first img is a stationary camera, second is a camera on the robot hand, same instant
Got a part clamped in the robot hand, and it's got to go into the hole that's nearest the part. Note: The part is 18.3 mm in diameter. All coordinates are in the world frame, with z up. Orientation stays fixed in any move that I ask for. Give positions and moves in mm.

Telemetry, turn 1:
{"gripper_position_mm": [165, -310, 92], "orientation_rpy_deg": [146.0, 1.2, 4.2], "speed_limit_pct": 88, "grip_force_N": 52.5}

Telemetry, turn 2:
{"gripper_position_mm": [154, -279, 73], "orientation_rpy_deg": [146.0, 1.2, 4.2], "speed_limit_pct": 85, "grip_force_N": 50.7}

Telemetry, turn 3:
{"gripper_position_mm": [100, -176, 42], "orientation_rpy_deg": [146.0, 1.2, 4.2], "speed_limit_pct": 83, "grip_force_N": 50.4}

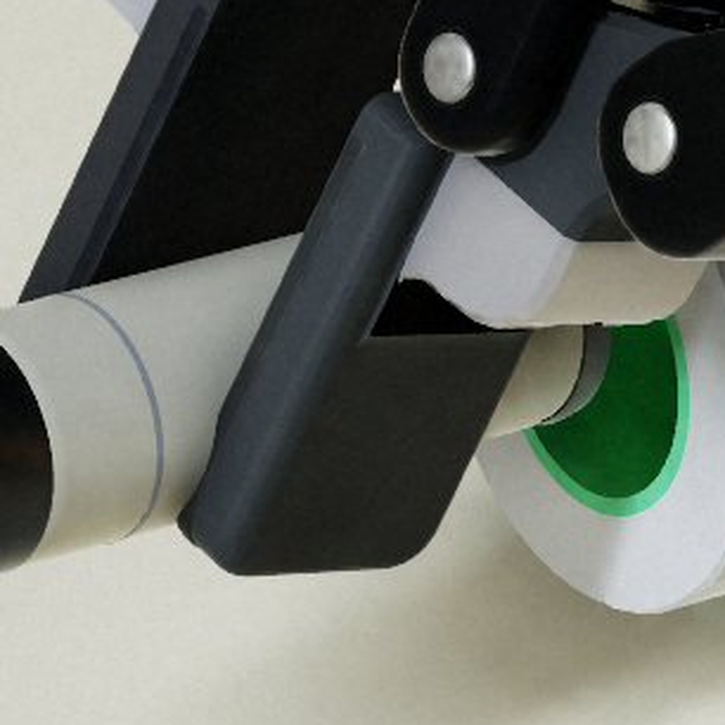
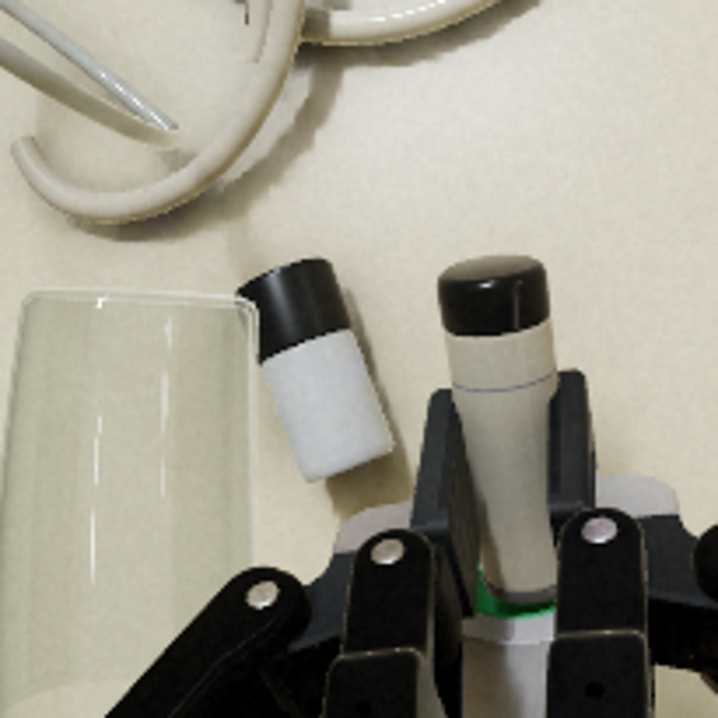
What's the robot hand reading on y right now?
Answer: -176

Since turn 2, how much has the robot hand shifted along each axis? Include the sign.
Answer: [-54, 103, -31]
